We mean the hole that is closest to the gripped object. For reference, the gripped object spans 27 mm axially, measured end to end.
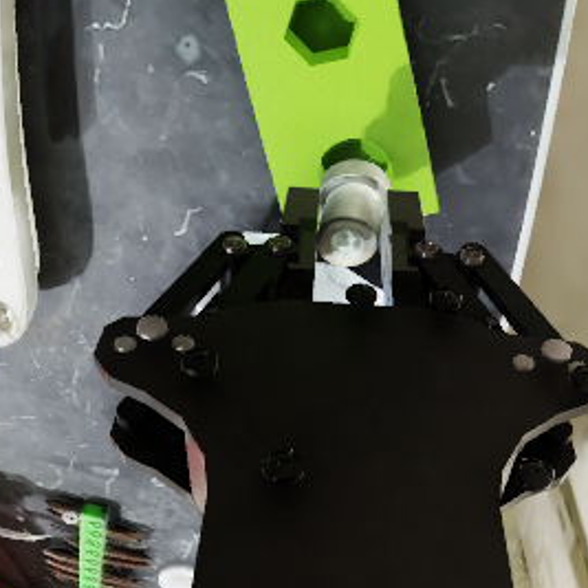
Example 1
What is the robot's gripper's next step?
Tilt the gripped object's rear end 10.2° toward the camera, pivoting on its leading end. Move the gripped object 0.0016 m away from the camera. Then push it straight in.
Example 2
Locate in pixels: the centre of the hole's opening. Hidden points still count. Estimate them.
[355, 174]
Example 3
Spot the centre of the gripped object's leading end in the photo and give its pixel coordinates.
[355, 189]
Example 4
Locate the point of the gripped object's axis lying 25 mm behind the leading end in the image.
[355, 244]
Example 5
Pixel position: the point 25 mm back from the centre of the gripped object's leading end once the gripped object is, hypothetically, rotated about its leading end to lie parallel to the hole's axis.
[356, 230]
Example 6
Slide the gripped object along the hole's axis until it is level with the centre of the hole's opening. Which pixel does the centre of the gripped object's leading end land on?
[354, 169]
